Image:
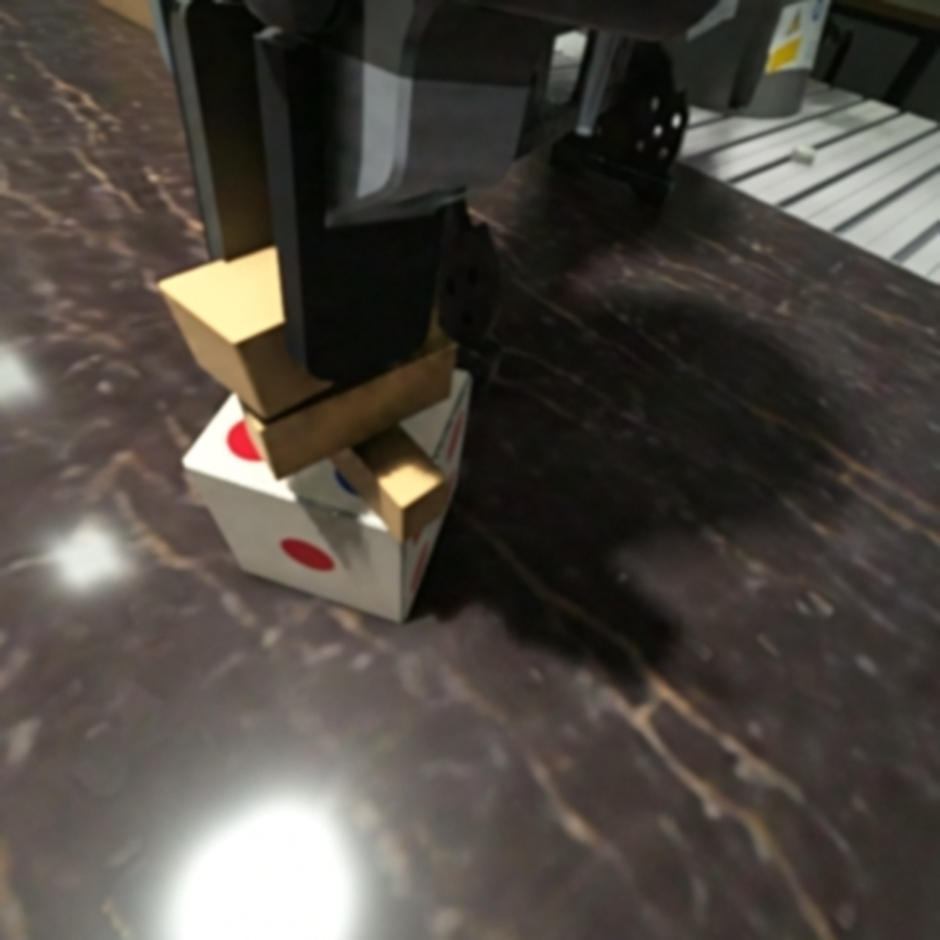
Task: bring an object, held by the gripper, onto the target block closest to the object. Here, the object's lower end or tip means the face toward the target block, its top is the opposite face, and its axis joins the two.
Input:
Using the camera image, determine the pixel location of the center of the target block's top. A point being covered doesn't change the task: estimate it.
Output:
[352, 362]
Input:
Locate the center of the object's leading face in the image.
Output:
[324, 345]
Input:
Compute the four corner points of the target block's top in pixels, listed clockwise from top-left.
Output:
[225, 383], [422, 309], [461, 343], [259, 430]
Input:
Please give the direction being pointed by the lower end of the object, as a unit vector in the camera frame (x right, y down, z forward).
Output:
[-0.05, 0.59, 0.80]
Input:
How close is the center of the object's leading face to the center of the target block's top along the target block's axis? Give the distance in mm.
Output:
6 mm
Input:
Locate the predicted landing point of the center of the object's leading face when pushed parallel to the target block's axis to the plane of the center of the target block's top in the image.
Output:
[328, 371]
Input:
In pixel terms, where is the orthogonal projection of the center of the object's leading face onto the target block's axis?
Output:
[349, 336]
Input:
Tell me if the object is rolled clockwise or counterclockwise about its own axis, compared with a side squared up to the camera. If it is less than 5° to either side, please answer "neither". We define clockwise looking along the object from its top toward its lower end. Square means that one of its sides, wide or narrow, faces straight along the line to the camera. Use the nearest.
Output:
Counterclockwise
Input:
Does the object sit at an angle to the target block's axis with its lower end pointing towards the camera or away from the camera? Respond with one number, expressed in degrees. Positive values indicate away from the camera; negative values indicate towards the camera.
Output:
0.2
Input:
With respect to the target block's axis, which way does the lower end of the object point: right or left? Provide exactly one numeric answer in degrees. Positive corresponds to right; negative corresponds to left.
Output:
3.5
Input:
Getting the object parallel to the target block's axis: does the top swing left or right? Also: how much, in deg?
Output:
3.5° right
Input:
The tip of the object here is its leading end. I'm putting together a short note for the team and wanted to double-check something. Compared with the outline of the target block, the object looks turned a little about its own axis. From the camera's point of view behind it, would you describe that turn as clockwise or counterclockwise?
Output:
Counterclockwise
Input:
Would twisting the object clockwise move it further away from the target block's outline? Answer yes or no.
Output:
No
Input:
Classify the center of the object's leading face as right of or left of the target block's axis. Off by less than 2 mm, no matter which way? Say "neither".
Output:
Left
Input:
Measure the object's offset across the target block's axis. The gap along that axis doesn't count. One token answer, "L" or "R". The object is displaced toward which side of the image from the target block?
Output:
L
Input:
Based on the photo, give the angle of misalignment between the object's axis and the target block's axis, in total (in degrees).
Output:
3.5
